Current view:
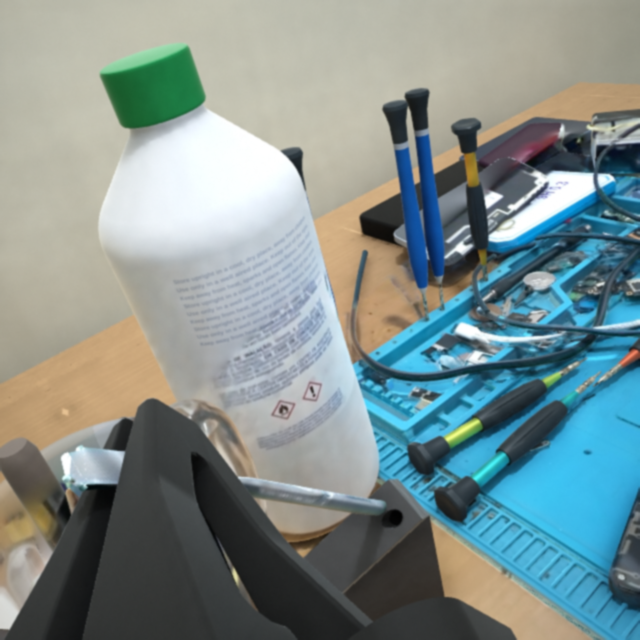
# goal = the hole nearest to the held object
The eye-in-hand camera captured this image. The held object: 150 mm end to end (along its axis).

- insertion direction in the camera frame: [0.26, 0.22, 0.94]
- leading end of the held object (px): (380,508)
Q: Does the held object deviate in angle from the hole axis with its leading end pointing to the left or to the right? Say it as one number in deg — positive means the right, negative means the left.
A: 9
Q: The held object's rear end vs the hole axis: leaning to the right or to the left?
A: left
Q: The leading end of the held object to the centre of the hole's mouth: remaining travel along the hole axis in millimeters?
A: Can't tell exactly from nearly end-on: roughly 0 to 18 mm. A side view would settle it.
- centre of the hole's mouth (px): (392,519)
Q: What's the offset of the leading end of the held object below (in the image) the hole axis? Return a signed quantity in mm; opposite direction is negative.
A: -4
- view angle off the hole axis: 10°
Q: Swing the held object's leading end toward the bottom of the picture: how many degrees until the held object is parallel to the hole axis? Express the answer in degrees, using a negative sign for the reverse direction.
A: -6
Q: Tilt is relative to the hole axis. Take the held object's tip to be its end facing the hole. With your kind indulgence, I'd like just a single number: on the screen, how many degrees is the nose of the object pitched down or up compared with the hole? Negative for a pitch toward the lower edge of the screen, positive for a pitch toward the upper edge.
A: -6°
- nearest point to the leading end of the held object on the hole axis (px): (391,519)
